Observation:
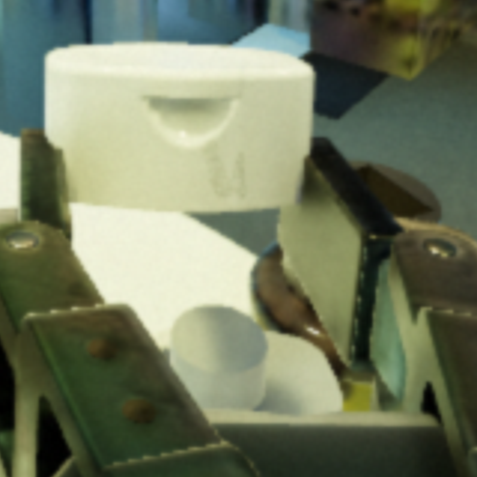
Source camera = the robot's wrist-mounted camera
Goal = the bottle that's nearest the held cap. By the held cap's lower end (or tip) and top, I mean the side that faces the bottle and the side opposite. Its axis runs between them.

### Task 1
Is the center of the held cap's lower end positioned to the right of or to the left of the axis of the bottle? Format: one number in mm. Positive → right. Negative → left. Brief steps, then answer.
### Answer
Lower end at (173, 185), bottle at (218, 336)
Gap along the axis ≈ 32.4 mm
Pushed straight on, it lands at (170, 332)
Its miss has a component of 48.4 px left
Scale that way ≈ 5.37 px/mm
Offset = 48.4 / 5.37 = 9.0 mm
So: -9.0

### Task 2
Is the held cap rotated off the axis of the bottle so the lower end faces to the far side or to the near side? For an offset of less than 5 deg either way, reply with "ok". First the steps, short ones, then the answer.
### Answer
If it were straight, the held cap would be seen about 57° from end-on
It's seen about 73° from end-on
Its top leans 73 - 57 = 16° to the far side, so its lower end points to the near side
So: Near side

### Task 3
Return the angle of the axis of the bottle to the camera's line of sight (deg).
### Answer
49

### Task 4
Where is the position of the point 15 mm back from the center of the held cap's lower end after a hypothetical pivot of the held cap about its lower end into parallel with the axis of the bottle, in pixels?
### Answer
(174, 110)

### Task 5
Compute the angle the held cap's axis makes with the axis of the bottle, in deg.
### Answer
16
